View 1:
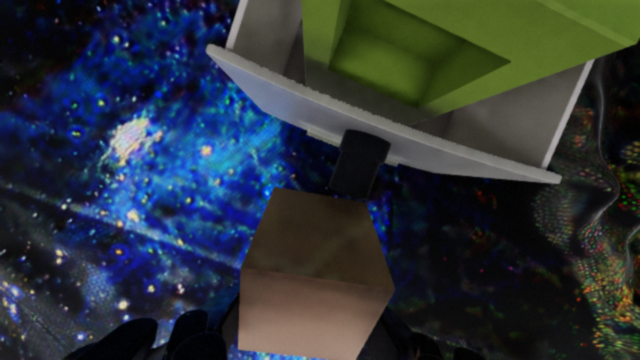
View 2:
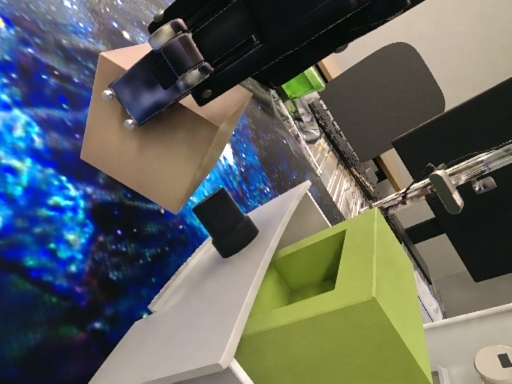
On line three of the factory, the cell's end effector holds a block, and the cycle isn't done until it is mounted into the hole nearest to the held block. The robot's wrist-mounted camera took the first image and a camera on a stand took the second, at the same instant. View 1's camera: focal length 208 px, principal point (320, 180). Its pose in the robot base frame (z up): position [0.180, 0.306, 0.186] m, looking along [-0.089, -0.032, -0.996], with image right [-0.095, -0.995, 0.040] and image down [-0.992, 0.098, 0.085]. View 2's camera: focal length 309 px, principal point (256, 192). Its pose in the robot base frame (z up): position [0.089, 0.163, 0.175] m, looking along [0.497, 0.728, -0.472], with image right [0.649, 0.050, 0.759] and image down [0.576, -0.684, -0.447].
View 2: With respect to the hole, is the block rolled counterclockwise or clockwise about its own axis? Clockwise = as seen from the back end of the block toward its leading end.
Clockwise
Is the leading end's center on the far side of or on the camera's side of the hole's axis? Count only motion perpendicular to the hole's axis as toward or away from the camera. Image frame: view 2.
Far side
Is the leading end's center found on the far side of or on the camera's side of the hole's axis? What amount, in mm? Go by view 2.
3 mm to the far side
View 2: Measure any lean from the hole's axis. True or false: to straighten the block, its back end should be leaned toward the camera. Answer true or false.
true
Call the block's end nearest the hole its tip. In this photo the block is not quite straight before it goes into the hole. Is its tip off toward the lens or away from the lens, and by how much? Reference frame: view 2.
Toward the lens, 3°
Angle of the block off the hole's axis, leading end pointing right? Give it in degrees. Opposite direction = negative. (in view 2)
25
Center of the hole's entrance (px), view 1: (392, 66)
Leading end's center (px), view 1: (321, 225)
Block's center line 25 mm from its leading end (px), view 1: (312, 260)
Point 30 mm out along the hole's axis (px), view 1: (368, 127)
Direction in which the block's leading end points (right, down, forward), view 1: [0.20, -0.87, -0.45]
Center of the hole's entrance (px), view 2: (294, 272)
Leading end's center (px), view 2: (216, 152)
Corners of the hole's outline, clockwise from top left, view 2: (269, 262), (346, 228), (334, 289), (234, 322)
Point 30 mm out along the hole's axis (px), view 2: (266, 231)
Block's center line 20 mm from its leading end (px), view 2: (185, 133)
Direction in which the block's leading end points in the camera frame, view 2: [0.85, 0.52, 0.06]
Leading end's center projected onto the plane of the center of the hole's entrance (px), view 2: (295, 269)
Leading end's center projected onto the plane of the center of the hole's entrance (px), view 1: (386, 63)
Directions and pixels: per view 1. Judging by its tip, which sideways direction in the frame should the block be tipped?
Right
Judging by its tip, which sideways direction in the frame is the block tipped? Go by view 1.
Left
